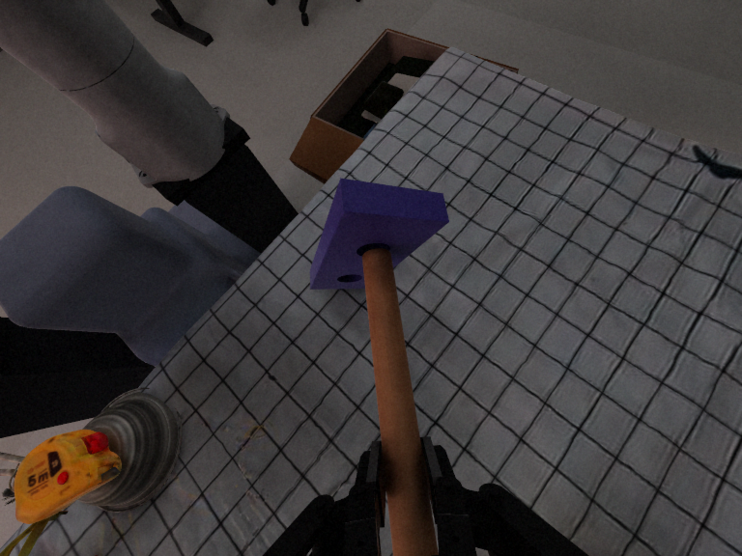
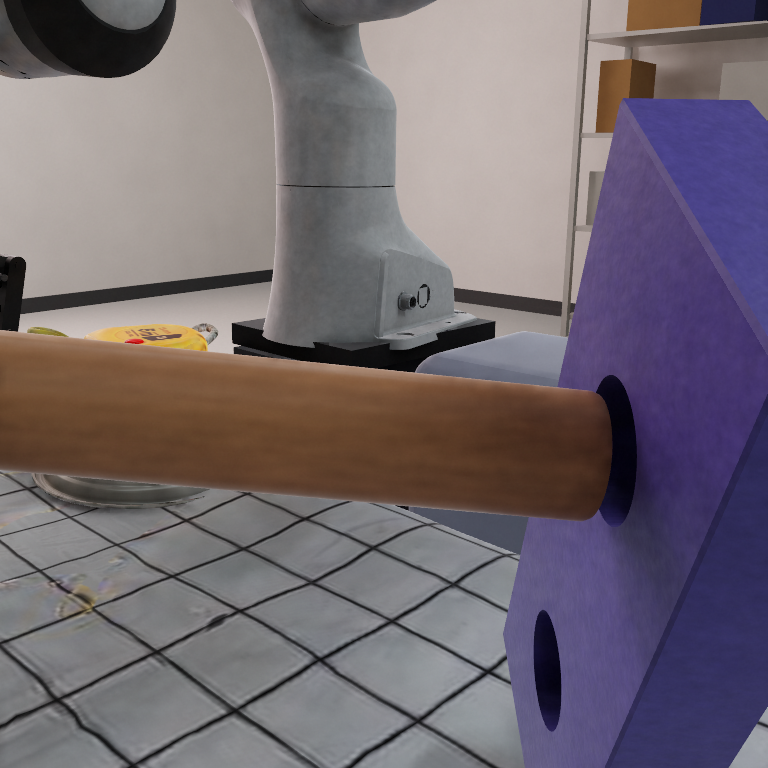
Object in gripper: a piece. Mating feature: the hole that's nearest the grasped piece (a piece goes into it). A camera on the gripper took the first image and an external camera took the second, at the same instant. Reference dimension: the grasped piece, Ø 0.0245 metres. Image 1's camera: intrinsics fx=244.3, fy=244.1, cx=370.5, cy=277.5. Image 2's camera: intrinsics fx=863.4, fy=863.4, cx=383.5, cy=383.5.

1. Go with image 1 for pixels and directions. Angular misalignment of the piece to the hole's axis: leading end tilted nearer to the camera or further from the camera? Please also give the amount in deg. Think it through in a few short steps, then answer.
If it were straight, the piece would be seen about 68° from end-on
It's seen about 62° from end-on
Its tail end leans 68 - 62 = 6° nearer to the camera, so its leading end points further from the camera
Final answer: further, 6°

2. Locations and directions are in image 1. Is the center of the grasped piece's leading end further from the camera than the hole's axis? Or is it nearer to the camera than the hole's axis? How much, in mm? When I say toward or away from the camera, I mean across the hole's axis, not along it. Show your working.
Image 1: leading end at [376, 255], hole at [373, 250]
Image 2: leading end at [591, 456], hole at [610, 450]
Let g be the gap along the axis, d the offset away from image 1's camera, and s the offset to the right in image 1
s ≈ 2.0 mm
In image 1 it looks 4.1 mm out along the axis: 0.92 g + 0.39 d = 4.1
In image 2 it looks 1.1 mm across the axis (down is positive): 0.92 d + 0.38 s = 1.1
Solving: g = 4.3 mm, d = 0.4 mm
Final answer: further, 0.4 mm

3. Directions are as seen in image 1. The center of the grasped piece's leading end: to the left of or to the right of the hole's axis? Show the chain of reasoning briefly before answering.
Leading end at [376, 255], hole at [373, 250]
Gap along the axis ≈ 4.3 mm
Pushed straight in, it lands at [375, 250]
Its miss has a component of 2.4 px to the right
Scale that way ≈ 1.18 px/mm
Offset = 2.4 / 1.18 = 2.0 mm
Final answer: right
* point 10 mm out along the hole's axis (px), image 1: [374, 261]
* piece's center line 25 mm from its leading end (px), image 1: [380, 282]
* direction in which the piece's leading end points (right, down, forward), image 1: [-0.11, -0.91, 0.39]
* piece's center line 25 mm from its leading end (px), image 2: [460, 443]
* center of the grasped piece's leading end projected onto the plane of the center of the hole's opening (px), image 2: [613, 456]
